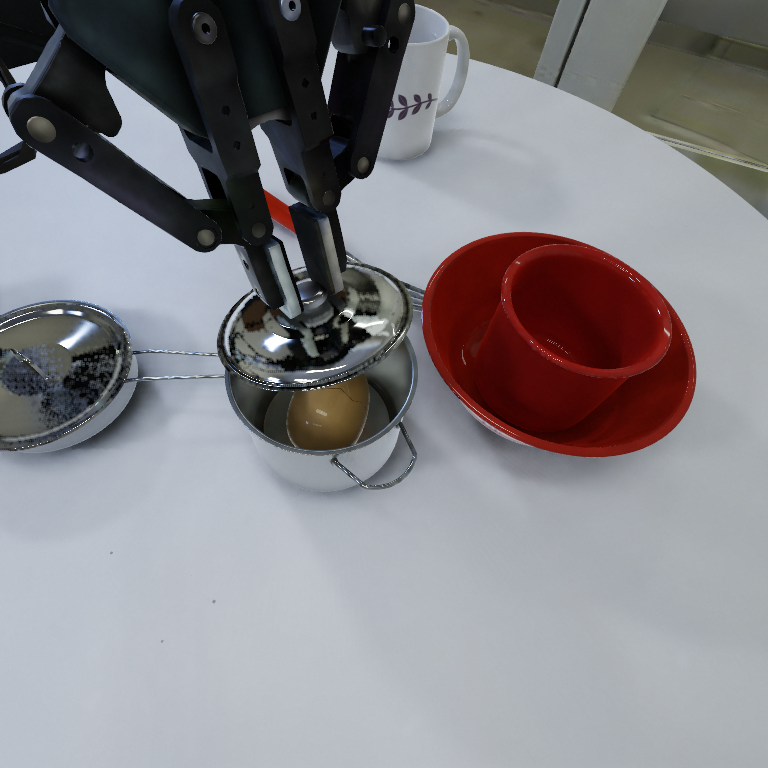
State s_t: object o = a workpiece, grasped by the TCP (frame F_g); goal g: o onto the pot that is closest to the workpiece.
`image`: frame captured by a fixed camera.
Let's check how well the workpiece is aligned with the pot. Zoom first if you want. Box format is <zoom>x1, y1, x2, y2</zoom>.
<zoom>110, 190, 490, 570</zoom>
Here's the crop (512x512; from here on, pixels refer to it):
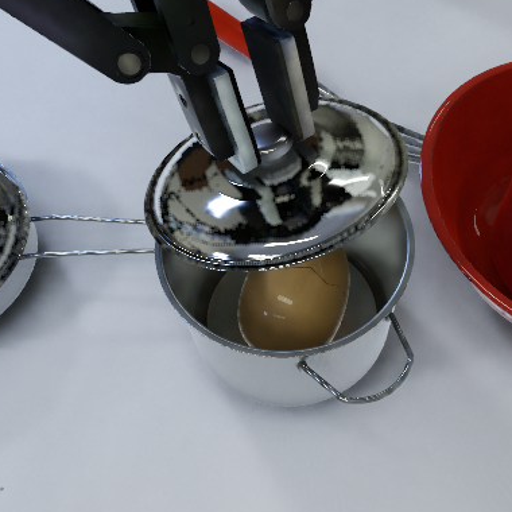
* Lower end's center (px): (275, 171)
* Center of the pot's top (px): (287, 236)
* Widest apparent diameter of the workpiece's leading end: 270 px
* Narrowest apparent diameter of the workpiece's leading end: 165 px
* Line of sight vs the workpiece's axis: 53 degrees
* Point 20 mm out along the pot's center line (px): (285, 204)
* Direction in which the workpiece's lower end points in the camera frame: [0.13, 0.67, 0.73]
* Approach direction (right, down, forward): [-0.08, 0.51, 0.86]
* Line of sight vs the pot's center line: 33 degrees
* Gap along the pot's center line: 18.5 mm
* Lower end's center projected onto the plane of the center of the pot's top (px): (278, 202)
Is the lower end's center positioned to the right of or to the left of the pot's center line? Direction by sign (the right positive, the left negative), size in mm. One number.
-2.6
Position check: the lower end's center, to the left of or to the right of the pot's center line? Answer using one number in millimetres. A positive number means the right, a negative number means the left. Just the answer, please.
-2.6
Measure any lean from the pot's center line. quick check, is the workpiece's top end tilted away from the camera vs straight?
yes
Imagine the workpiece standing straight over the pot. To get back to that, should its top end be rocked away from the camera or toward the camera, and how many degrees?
Toward the camera, 13 degrees.
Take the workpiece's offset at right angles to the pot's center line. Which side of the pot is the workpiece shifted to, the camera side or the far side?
The far side, 15.8 mm.
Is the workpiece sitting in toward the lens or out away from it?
out
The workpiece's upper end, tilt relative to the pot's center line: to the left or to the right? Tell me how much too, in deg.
Left, 10 degrees
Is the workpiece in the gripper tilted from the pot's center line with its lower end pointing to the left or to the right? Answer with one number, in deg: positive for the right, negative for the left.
10
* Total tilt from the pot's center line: 17 degrees
